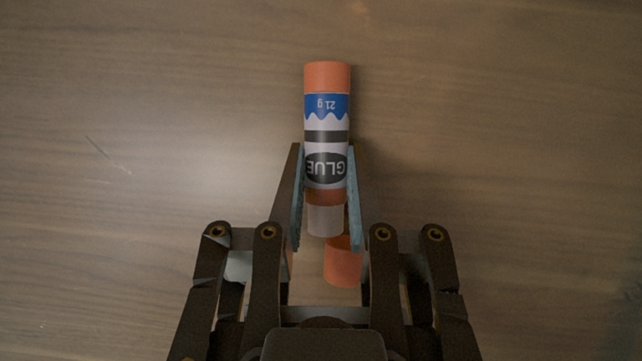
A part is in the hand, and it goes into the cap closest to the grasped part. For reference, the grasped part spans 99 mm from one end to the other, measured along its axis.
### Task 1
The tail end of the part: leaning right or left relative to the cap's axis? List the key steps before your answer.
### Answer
Leading end at [325, 230]
50 mm back along its center line: [326, 152]
If it were straight, that would be at [332, 152]
The difference has a component of 5.6 px left
At about 1.65 px/mm, that's 5.6 / 1.65 = 3.4 mm
Its tail end leans asin(3.4 / 50) = 4° that way, so its leading end points right
=> left
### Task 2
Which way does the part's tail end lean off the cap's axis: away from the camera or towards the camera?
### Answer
towards
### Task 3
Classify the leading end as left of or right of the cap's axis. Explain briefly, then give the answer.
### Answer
Leading end at [325, 230], cap at [345, 242]
Gap along the axis ≈ 7.2 mm
Pushed straight in, it lands at [324, 240]
Its miss has a component of 21.3 px left
Scale that way ≈ 1.55 px/mm
Offset = 21.3 / 1.55 = 13.7 mm
=> left
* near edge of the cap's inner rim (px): [345, 250]
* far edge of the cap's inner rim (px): [345, 235]
